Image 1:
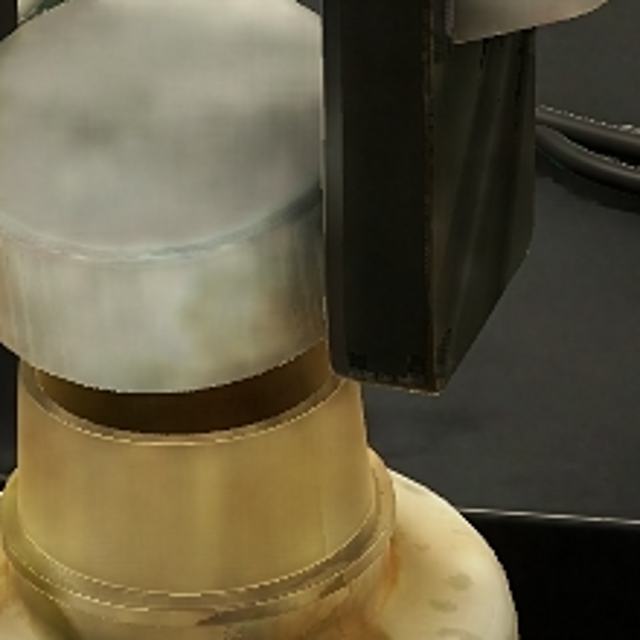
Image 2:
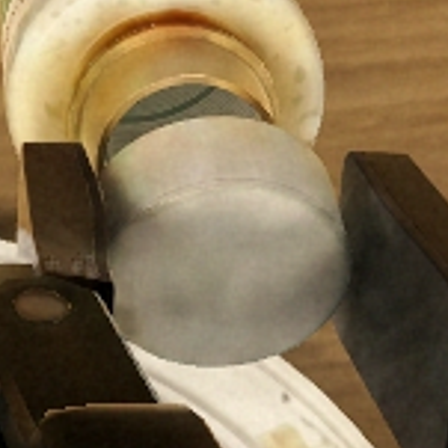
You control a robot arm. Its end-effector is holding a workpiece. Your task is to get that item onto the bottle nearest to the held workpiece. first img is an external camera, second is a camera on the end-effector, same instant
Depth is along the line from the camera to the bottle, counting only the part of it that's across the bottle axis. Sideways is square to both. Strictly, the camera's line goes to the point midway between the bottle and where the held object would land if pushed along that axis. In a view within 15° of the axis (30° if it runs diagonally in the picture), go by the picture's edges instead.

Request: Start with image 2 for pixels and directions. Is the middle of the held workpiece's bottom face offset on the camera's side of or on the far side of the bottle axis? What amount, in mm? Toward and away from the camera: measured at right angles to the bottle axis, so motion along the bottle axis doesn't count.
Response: 1.8 mm to the far side
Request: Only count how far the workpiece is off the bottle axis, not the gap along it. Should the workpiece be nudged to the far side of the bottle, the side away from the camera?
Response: No
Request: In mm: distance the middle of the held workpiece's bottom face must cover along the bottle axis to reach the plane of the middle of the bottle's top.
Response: 9.2 mm
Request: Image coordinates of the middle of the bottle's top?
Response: (189, 163)
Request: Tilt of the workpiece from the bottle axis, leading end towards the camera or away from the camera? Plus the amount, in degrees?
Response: 15 degrees towards
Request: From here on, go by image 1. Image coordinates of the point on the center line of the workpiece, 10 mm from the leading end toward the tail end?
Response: (157, 130)
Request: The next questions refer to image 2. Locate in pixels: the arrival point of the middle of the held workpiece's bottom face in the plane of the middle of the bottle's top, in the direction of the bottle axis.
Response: (194, 176)
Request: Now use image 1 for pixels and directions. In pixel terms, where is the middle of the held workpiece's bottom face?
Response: (177, 243)
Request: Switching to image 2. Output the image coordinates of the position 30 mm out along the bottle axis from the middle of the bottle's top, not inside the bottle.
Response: (237, 287)
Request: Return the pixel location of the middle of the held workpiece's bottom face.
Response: (207, 211)
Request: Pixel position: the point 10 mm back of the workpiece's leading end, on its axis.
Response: (223, 273)
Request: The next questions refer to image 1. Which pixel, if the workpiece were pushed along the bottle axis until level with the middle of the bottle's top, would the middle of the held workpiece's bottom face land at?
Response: (185, 367)
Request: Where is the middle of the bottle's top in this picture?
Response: (185, 353)
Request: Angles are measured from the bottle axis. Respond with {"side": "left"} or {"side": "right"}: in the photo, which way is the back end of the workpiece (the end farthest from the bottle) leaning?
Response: {"side": "left"}
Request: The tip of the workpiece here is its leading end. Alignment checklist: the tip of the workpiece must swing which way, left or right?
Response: left
